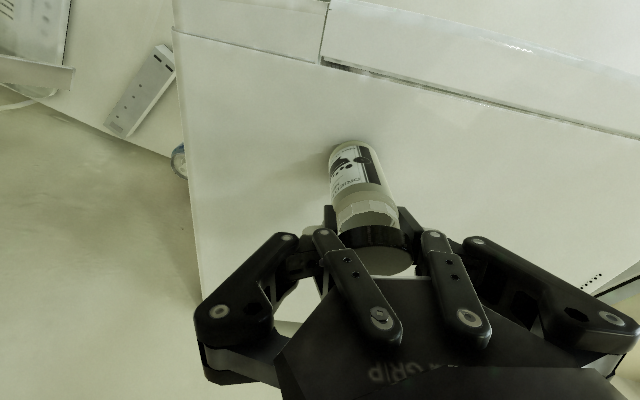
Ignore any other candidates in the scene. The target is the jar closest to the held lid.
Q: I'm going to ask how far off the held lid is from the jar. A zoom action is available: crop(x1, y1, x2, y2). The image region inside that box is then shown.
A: crop(300, 160, 430, 290)
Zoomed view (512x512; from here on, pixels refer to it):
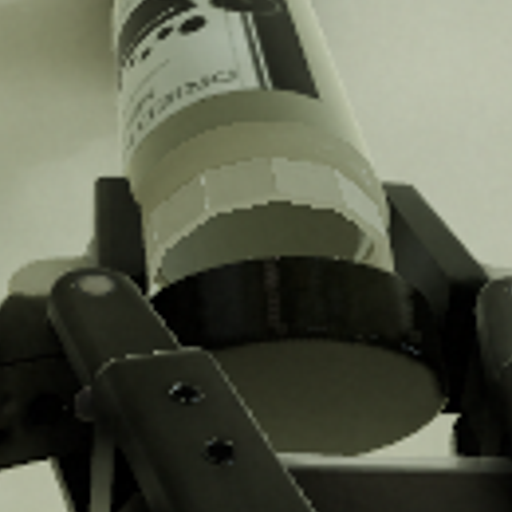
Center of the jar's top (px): (267, 292)
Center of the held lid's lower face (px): (276, 335)
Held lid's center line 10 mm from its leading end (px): (283, 398)
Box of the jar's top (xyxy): [141, 195, 396, 375]
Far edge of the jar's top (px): (285, 374)
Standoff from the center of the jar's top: 6.2 mm
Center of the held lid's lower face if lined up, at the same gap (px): (274, 322)
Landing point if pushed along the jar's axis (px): (269, 304)
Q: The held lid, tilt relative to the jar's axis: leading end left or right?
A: Right
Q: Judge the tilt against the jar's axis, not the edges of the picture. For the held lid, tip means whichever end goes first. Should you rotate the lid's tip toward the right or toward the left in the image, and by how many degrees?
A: Toward the left, 4.9°
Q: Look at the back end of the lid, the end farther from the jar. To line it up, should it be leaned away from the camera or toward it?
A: Toward it
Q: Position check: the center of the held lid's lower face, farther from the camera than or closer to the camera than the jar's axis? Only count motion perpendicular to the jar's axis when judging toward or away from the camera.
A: Farther
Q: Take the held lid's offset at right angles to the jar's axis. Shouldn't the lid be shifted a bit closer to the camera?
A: Yes
